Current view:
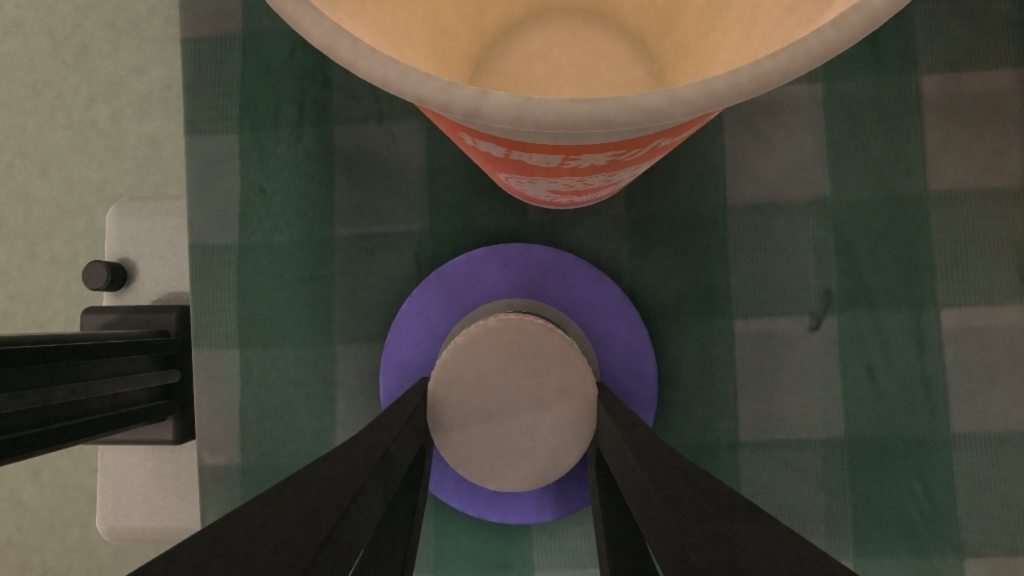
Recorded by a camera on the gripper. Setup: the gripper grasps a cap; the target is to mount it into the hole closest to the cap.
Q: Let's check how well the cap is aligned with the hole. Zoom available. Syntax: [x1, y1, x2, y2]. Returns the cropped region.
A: [350, 260, 630, 540]
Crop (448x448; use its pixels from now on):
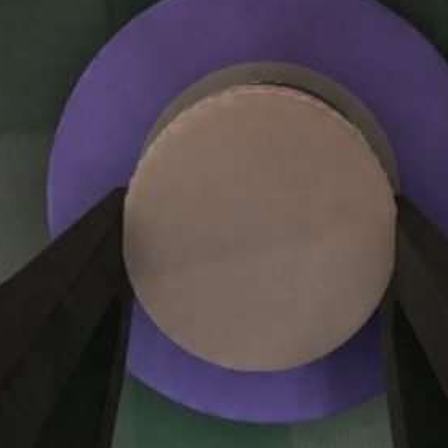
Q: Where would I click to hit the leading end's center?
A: (259, 209)
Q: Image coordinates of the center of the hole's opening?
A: (265, 194)
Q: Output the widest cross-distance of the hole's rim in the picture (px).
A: 229
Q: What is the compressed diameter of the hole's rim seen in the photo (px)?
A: 225
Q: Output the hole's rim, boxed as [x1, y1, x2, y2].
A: [153, 81, 379, 309]
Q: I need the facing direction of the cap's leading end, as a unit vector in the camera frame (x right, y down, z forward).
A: [0.00, 0.02, 1.00]
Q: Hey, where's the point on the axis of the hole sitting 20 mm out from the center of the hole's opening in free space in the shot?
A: (258, 212)
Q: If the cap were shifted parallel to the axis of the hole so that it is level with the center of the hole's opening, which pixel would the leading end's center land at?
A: (265, 196)
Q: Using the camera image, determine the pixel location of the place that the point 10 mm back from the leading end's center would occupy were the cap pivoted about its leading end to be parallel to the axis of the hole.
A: (255, 220)
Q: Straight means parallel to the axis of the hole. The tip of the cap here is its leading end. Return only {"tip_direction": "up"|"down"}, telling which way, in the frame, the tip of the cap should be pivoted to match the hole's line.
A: {"tip_direction": "down"}
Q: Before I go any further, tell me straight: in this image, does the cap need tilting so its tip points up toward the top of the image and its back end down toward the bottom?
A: No
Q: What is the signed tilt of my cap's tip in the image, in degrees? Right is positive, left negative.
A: -3.6°
